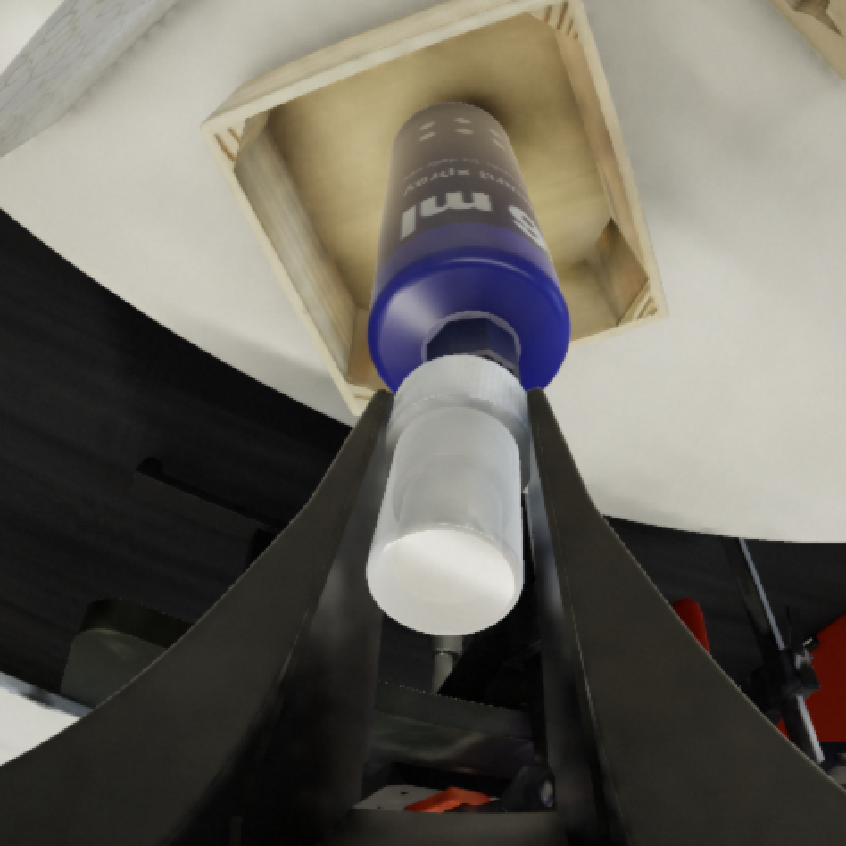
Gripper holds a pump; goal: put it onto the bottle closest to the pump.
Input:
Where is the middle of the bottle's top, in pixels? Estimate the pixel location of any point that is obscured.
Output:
[474, 389]
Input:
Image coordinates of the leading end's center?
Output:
[461, 419]
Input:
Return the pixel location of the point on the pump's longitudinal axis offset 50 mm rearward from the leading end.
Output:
[444, 583]
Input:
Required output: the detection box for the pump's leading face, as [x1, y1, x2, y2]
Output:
[392, 354, 531, 478]
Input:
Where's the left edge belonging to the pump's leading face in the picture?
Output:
[392, 422]
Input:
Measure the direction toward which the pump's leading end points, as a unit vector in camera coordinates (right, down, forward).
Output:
[0.08, -0.29, 0.95]
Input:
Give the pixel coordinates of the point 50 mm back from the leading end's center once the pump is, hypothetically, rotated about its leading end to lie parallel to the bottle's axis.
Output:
[476, 632]
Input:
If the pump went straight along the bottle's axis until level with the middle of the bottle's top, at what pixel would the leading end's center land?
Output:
[457, 368]
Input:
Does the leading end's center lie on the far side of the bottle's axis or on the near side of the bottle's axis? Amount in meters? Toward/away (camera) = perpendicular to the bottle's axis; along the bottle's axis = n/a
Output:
Near side, 0.0061 m
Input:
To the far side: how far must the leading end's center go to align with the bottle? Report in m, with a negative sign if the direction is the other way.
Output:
0.0061
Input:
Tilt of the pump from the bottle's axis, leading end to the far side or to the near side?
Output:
Far side
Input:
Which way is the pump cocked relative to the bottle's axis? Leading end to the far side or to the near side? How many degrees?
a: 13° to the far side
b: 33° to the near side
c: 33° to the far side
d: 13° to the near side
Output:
a
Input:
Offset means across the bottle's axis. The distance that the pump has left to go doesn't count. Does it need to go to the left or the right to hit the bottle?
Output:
right
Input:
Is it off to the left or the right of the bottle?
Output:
left
